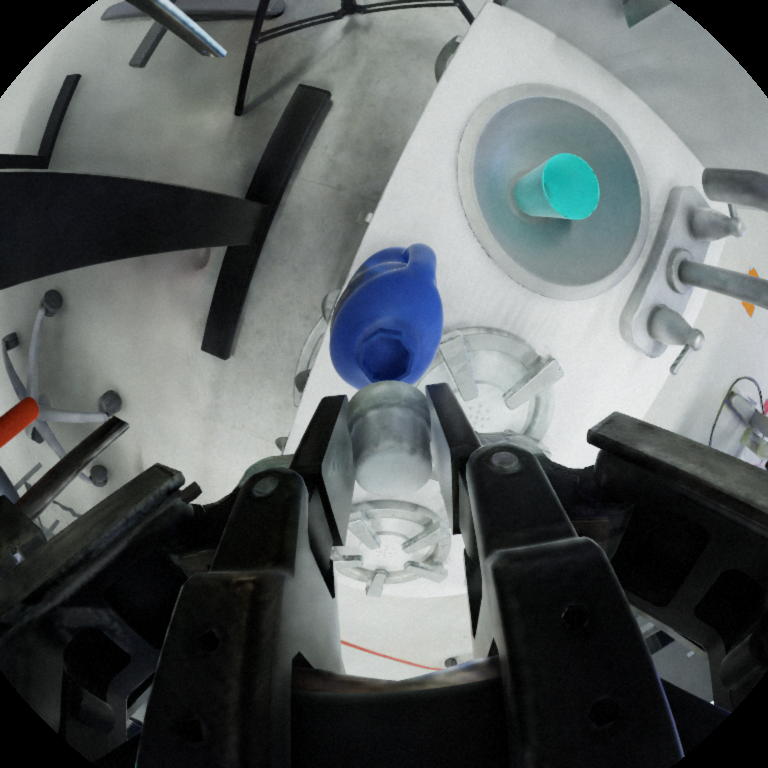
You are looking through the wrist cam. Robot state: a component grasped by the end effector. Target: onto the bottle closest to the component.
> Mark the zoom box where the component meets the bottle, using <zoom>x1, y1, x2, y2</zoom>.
<zoom>260, 290, 490, 520</zoom>
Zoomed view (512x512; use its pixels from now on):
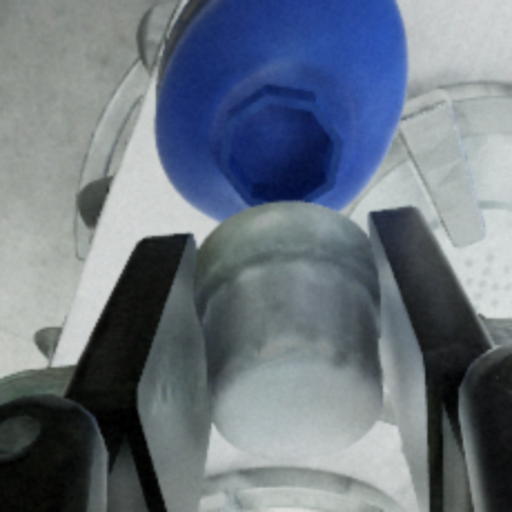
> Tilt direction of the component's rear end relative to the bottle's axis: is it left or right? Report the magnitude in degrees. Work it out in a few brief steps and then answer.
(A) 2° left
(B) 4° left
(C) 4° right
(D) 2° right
Leading end at (285, 275)
20 mm back along its center line: (295, 389)
If it were straight, that would be at (289, 365)
The difference has a component of 5.5 px right
At about 9.15 px/mm, that's 5.5 / 9.15 = 0.6 mm
Its rear end leans asin(0.6 / 20) = 2° that way, so its leading end points left
=> D
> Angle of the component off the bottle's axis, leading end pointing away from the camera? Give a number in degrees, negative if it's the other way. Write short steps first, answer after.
If it were straight, the component would be seen about 29° from end-on
It's seen about 40° from end-on
Its rear end leans 40 - 29 = 11° away from the camera, so its leading end points towards the camera
=> -11
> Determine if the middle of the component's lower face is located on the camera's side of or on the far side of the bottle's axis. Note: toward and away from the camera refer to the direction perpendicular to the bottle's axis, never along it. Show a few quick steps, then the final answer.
Leading end at (285, 275), bottle at (280, 155)
Gap along the axis ≈ 21.8 mm
Pushed straight on, it lands at (283, 208)
Its miss has a component of 52.6 px away from the camera
Scale that way ≈ 5.95 px/mm
Offset = 52.6 / 5.95 = 8.8 mm
=> far side
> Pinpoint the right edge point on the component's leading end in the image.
(379, 270)
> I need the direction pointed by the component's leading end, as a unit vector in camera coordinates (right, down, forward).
[-0.04, -0.56, 0.82]
